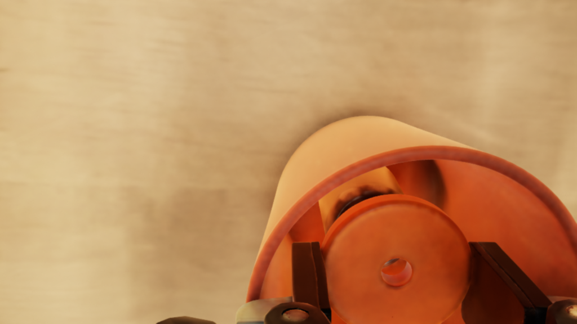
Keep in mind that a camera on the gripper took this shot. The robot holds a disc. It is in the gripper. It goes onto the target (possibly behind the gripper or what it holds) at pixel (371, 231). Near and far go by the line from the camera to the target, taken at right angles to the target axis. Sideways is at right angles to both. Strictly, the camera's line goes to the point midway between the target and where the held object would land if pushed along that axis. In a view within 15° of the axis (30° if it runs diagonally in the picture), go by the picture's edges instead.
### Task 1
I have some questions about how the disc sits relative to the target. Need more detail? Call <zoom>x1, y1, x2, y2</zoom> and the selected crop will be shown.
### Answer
<zoom>280, 44, 560, 324</zoom>
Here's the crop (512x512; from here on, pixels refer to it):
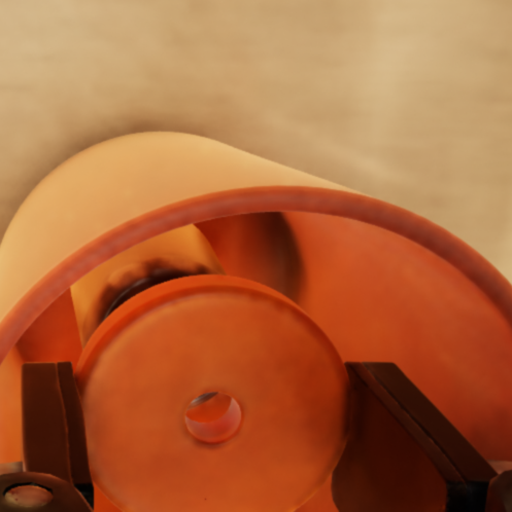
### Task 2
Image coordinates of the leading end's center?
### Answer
(203, 396)
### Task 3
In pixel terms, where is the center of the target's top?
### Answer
(166, 342)
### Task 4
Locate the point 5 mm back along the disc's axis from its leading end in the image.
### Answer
(211, 410)
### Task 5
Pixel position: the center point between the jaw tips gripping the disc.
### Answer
(201, 425)
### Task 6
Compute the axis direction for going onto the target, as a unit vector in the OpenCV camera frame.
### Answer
[-0.03, -0.27, 0.96]
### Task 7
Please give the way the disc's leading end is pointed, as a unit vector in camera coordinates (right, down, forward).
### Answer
[-0.04, -0.25, 0.97]
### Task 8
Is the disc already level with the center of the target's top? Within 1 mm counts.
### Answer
No
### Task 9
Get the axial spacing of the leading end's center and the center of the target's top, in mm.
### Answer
27.3
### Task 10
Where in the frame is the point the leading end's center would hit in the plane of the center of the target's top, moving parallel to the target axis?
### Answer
(173, 326)
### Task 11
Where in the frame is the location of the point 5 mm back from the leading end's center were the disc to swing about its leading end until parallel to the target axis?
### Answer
(210, 411)
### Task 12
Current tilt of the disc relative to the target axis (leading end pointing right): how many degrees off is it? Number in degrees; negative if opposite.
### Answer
-1
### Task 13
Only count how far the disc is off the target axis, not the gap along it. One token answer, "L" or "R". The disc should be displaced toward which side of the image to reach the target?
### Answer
L
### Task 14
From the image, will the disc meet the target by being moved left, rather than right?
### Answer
Yes
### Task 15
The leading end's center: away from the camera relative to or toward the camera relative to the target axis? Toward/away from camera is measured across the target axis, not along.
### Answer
Toward
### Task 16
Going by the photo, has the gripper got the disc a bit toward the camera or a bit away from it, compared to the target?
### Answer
A bit toward the camera, 2.3 mm.
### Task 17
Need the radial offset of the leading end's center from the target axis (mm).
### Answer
3.1
